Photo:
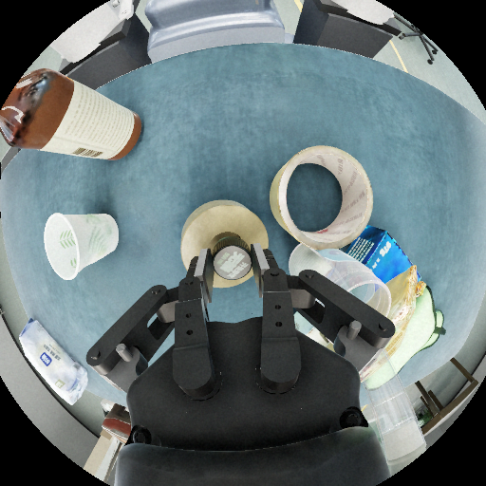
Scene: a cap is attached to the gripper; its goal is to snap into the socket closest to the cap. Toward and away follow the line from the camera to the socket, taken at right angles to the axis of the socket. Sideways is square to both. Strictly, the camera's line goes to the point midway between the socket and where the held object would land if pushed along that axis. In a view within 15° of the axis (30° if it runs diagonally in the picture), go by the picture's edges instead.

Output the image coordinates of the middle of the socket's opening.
(226, 250)
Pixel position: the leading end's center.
(231, 253)
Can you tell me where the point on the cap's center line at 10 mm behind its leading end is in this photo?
(231, 259)
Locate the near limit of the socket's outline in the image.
(218, 234)
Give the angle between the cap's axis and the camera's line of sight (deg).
27
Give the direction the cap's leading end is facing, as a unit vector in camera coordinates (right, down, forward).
[-0.08, -0.41, 0.91]
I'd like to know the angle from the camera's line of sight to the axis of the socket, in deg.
26
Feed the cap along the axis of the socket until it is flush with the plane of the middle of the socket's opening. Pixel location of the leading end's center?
(229, 249)
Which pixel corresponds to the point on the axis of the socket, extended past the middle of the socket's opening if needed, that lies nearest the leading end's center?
(228, 254)
